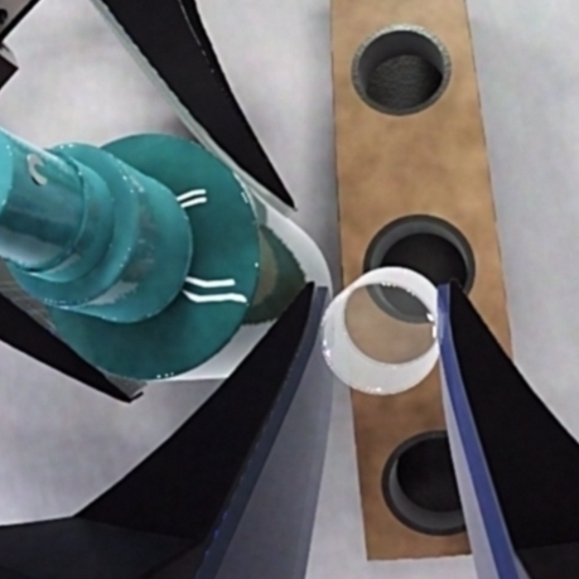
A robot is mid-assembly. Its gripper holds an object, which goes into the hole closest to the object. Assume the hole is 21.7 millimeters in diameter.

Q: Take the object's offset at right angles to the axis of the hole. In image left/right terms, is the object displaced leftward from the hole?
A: Yes
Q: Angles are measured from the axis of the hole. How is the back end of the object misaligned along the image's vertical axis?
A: Tilted down
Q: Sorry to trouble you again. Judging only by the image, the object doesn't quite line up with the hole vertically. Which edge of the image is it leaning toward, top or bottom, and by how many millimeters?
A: Bottom, 12 mm
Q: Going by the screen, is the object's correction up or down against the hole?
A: The correction is up on the screen.
